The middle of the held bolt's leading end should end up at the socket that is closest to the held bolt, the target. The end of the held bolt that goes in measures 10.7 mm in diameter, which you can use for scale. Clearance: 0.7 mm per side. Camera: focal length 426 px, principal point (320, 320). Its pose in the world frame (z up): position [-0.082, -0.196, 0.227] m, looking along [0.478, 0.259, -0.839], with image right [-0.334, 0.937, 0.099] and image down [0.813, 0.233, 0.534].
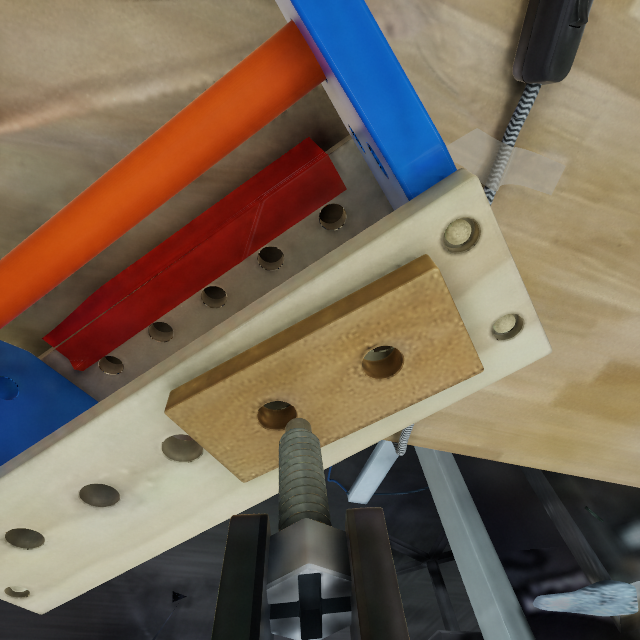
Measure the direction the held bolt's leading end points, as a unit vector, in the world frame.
[0.18, 0.07, -0.98]
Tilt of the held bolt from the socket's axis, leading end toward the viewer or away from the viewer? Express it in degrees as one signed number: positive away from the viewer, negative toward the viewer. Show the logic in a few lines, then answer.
Leading end at (298, 427)
50 mm back along its center line: (310, 600)
If it were straight, that would be at (313, 631)
The difference has a component of 25.4 px toward the viewer
At about 2.64 px/mm, that's 25.4 / 2.64 = 9.6 mm
Its rear end leans asin(9.6 / 50) = 11° that way, so its leading end points away from the viewer
Answer: 11
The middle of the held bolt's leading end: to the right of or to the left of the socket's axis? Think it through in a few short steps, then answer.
Leading end at (298, 427), socket at (277, 416)
Gap along the axis ≈ 10.7 mm
Pushed straight in, it lands at (296, 401)
Its miss has a component of 19.7 px to the right
Scale that way ≈ 3.28 px/mm
Offset = 19.7 / 3.28 = 6.0 mm
Answer: right
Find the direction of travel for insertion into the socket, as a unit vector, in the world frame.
[0.00, 0.00, -1.00]
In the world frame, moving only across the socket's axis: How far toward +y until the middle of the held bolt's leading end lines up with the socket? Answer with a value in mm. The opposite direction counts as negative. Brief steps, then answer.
Move to the right ≈ -6.0 mm, along [-0.33, 0.94, 0.00]
Move away from the viewer ≈ 5.7 mm, along [0.94, 0.33, 0.00]
y: -6.0 × 0.94 + 5.7 × 0.33 = -3.8 mm
Answer: -3.8
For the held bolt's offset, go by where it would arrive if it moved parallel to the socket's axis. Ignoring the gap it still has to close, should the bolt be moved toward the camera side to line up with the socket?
No
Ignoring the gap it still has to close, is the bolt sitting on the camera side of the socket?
Yes
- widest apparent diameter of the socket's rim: 40 px
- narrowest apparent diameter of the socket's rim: 28 px
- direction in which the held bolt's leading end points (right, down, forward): [-0.09, -0.36, 0.93]
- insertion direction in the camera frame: [-0.10, -0.53, 0.84]
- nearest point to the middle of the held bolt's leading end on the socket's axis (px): (277, 443)
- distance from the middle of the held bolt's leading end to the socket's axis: 8.3 mm
